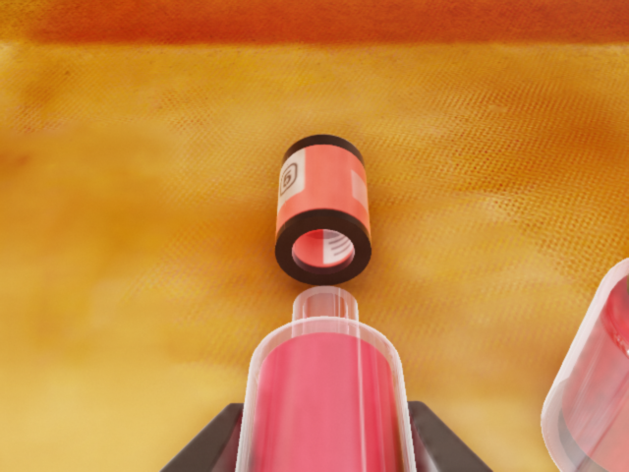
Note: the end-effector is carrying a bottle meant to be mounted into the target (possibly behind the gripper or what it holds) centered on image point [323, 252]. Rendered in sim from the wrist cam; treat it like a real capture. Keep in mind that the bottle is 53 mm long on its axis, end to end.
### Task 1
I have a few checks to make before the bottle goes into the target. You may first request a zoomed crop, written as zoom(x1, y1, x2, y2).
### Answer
zoom(150, 132, 490, 472)
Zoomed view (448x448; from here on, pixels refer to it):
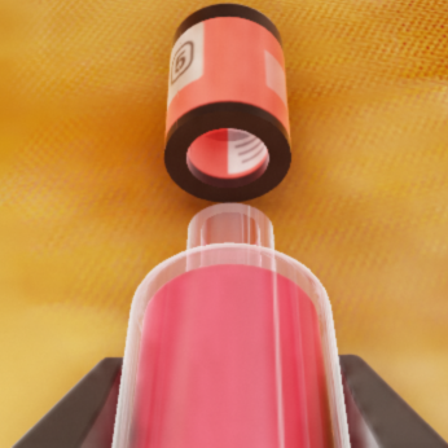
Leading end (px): [230, 232]
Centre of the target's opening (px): [227, 159]
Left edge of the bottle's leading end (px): [187, 232]
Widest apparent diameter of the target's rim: 82 px
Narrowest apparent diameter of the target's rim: 59 px
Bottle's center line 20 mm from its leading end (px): [230, 343]
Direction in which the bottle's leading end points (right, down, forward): [0.01, -0.67, 0.74]
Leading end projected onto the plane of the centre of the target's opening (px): [229, 152]
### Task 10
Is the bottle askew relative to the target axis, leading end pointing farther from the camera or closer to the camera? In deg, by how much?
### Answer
0°
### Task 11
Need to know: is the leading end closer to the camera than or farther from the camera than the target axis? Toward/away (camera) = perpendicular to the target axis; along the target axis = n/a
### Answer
Closer
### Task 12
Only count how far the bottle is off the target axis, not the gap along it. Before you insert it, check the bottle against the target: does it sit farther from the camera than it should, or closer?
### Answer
Closer
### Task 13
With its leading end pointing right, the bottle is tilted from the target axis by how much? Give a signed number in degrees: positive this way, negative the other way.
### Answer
0
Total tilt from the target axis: 0°
